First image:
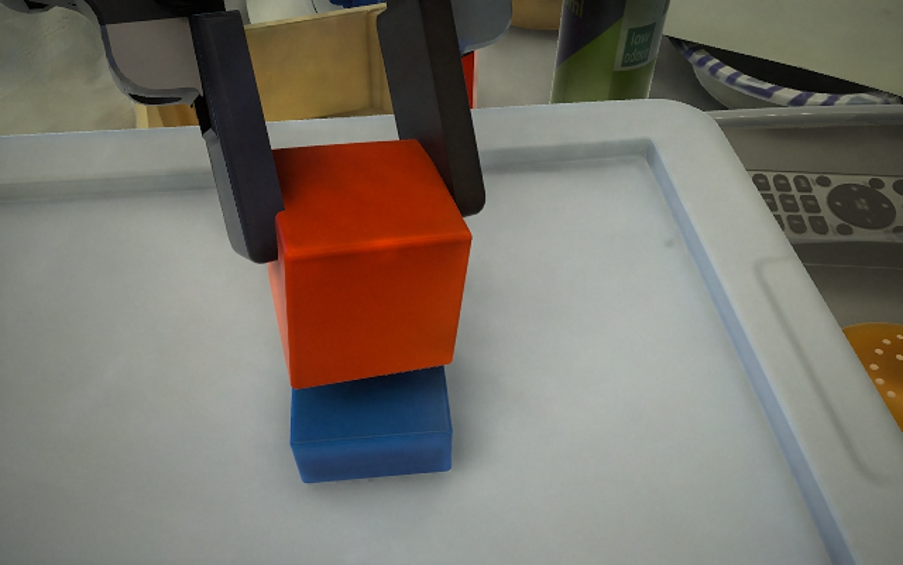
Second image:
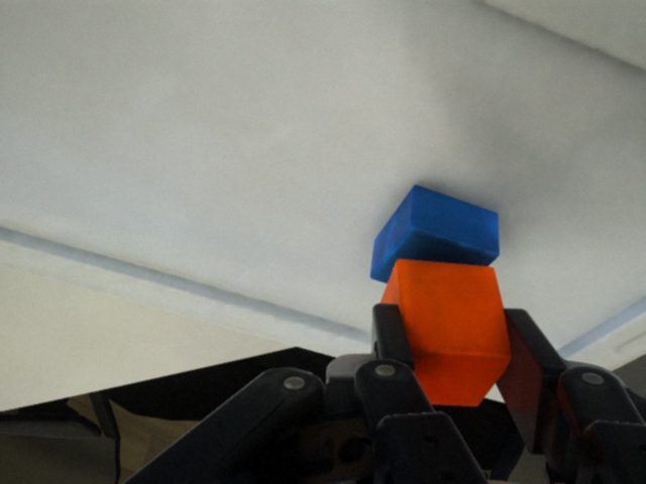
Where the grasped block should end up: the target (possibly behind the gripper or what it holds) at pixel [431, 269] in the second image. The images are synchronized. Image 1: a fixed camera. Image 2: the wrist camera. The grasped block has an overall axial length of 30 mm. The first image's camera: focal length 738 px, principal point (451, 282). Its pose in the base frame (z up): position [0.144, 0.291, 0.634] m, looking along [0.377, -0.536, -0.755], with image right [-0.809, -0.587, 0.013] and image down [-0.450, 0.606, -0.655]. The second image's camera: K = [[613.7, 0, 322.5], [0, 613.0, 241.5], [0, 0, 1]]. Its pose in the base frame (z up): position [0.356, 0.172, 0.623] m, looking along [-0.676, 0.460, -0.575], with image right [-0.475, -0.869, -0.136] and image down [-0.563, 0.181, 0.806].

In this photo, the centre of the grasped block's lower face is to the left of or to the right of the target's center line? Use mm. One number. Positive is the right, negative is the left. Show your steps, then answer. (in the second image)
Leading end at (431, 291), target at (431, 269)
Gap along the axis ≈ 10.3 mm
Pushed straight on, it lands at (432, 263)
Its miss has a component of 0.7 px to the right
Scale that way ≈ 3.24 px/mm
Offset = 0.7 / 3.24 = 0.2 mm
Answer: 0.2

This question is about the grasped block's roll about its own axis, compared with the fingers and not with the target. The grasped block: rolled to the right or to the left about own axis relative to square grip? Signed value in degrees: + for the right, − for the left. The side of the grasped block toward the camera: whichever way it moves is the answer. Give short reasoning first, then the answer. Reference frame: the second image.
Across its leading end, its midline runs from (384, 287) to (477, 295)
Square in the fingers, that would run from (383, 291) to (479, 291)
So it's rolled about 8° to the right
Answer: 8

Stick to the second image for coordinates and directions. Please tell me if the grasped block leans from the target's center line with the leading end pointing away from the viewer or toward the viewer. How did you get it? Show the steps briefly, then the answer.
Leading end at (431, 291)
30 mm back along its center line: (445, 381)
If it were straight, that would be at (427, 384)
The difference has a component of 3.0 px toward the viewer
At about 1.5 px/mm, that's 3.0 / 1.5 = 2.0 mm
Its rear end leans asin(2.0 / 30) = 4° that way, so its leading end points away from the viewer
Answer: away

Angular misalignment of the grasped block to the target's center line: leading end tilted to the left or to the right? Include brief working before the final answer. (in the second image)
Leading end at (431, 291)
30 mm back along its center line: (445, 381)
If it were straight, that would be at (427, 384)
The difference has a component of 17.4 px to the right
At about 3.75 px/mm, that's 17.4 / 3.75 = 4.6 mm
Its rear end leans asin(4.6 / 30) = 9° that way, so its leading end points to the left
Answer: left

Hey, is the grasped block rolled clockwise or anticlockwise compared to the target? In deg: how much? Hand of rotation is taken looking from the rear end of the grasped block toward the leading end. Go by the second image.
11 degrees anticlockwise

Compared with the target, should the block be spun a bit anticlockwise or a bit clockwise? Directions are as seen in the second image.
clockwise

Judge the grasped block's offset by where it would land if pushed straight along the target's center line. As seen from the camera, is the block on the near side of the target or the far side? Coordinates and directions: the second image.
near

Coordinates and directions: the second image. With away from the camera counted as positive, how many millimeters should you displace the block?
3.3 mm
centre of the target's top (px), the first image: (368, 364)
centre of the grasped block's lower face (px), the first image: (357, 320)
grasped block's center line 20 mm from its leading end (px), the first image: (359, 236)
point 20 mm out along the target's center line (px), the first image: (360, 300)
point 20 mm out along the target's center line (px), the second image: (429, 325)
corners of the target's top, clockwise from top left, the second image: (411, 227), (502, 256), (449, 304), (368, 279)
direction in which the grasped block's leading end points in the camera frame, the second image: [-0.01, -0.76, 0.65]
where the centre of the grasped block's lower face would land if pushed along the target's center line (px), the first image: (361, 352)
